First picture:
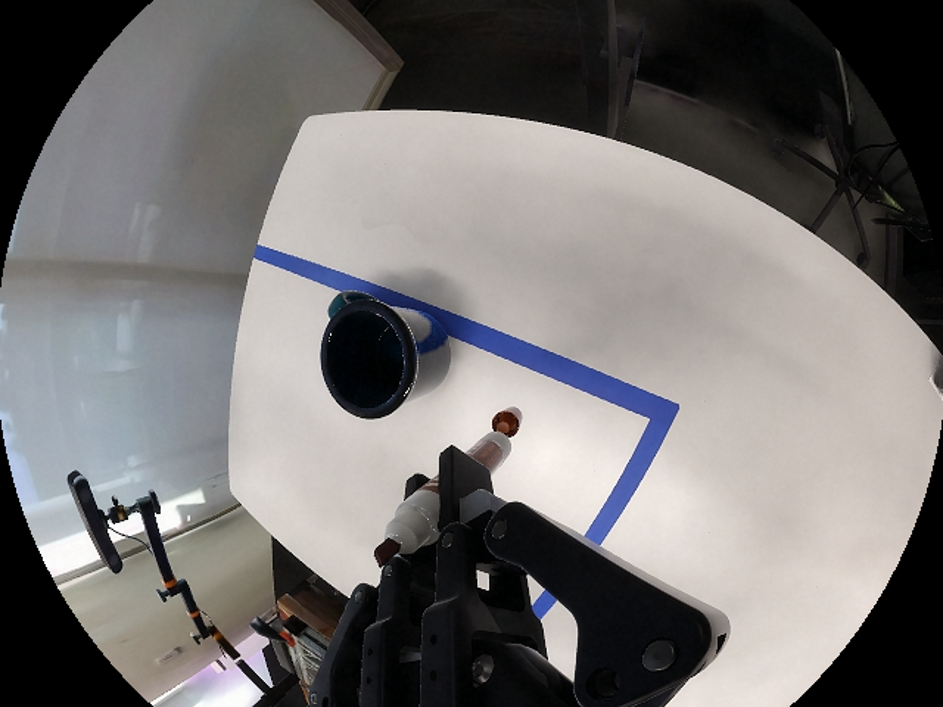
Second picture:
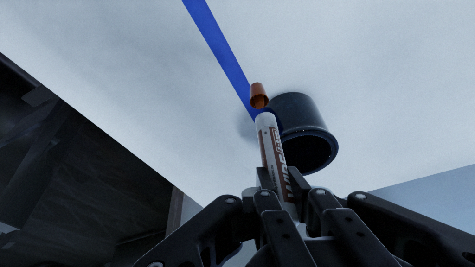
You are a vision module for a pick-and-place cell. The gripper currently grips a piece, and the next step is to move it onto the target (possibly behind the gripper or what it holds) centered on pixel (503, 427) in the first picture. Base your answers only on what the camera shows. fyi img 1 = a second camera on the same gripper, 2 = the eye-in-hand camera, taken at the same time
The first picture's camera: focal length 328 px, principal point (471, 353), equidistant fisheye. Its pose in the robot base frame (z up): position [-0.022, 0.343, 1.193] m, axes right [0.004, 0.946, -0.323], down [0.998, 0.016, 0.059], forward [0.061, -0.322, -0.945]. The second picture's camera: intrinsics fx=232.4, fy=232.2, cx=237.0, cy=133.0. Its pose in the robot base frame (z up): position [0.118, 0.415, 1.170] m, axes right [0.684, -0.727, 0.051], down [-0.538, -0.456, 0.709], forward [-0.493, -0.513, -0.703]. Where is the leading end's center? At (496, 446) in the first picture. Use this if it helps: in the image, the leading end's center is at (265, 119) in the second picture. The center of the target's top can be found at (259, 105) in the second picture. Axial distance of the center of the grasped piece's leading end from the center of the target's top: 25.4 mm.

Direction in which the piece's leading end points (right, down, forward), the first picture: [0.35, -0.03, 0.93]
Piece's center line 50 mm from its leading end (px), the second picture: (274, 167)
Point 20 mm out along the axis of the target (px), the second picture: (262, 119)
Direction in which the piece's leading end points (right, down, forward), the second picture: [-0.06, -0.74, 0.67]
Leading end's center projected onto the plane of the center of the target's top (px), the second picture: (261, 101)
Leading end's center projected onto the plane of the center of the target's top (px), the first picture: (506, 433)
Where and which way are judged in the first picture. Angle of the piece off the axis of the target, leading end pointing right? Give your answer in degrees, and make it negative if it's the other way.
2
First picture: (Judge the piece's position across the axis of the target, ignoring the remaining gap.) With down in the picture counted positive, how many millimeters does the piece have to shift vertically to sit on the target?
-4.0 mm
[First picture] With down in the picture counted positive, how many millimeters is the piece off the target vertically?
4.0 mm
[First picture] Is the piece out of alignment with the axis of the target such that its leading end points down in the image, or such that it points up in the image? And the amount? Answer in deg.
Down, 2 degrees
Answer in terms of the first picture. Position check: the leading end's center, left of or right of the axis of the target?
Right
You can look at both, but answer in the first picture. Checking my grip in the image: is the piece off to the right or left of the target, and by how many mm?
Right, 2.1 mm
